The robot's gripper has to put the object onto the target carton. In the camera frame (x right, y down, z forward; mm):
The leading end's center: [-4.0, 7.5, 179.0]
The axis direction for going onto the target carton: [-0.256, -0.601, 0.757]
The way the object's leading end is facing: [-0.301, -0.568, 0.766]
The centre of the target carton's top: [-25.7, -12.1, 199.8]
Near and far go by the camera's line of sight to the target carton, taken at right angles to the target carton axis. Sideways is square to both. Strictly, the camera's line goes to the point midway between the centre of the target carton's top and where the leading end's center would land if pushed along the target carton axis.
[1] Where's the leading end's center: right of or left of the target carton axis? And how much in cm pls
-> right, 1.3 cm
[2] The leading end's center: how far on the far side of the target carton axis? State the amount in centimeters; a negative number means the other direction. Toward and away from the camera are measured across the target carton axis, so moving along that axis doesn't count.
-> 0.5
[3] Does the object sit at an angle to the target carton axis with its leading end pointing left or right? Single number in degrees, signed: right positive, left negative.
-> -3
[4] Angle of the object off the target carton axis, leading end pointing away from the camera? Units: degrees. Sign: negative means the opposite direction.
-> 1
